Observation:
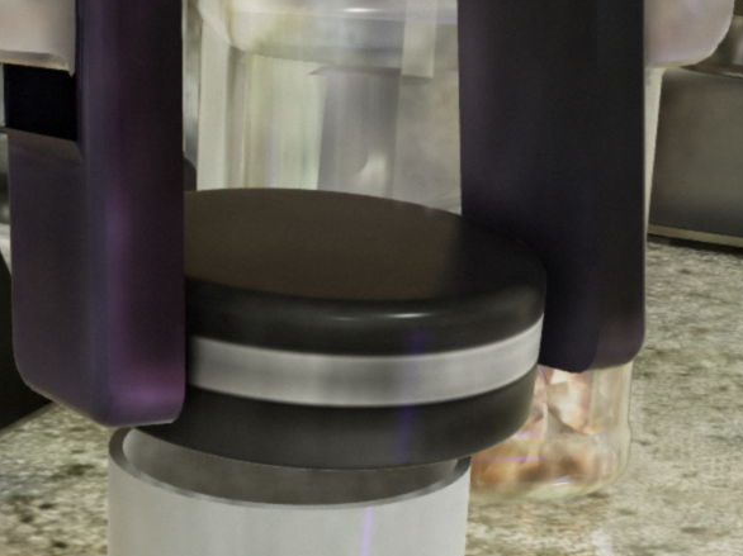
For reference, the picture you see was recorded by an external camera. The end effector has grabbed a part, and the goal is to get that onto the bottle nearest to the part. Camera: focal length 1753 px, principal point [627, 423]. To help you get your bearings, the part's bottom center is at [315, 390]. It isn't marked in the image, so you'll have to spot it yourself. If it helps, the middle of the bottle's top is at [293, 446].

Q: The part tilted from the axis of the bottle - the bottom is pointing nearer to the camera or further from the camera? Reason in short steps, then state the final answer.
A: Bottom at [315, 390]
10 mm back along its center line: [322, 285]
If it were straight, that would be at [319, 284]
The difference has a component of 1.3 px nearer to the camera
At about 2.6 px/mm, that's 1.3 / 2.6 = 0.5 mm
Its tail end leans asin(0.5 / 10) = 3° that way, so its bottom points further from the camera
Final answer: Further
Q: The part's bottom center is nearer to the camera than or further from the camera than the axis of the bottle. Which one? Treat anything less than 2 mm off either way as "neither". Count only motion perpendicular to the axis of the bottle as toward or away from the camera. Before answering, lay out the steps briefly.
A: Bottom at [315, 390], bottle at [293, 446]
Gap along the axis ≈ 3.5 mm
Pushed straight on, it lands at [313, 425]
Its miss has a component of 21.5 px further from the camera
Scale that way ≈ 3.47 px/mm
Offset = 21.5 / 3.47 = 6.2 mm
Final answer: Further
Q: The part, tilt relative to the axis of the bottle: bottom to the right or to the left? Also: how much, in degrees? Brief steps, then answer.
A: Bottom at [315, 390]
10 mm back along its center line: [322, 285]
If it were straight, that would be at [319, 284]
The difference has a component of 2.8 px to the right
At about 11.28 px/mm, that's 2.8 / 11.28 = 0.2 mm
Its tail end leans asin(0.2 / 10) = 1° that way, so its bottom points to the left
Final answer: Left, 1 degree
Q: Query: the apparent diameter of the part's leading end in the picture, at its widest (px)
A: 445 px
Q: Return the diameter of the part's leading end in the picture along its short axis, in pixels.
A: 148 px
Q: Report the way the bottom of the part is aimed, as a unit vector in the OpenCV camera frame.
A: [-0.12, 0.93, 0.34]
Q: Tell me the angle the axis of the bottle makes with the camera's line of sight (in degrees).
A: 71 degrees
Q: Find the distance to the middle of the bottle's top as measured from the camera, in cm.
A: 15.9 cm
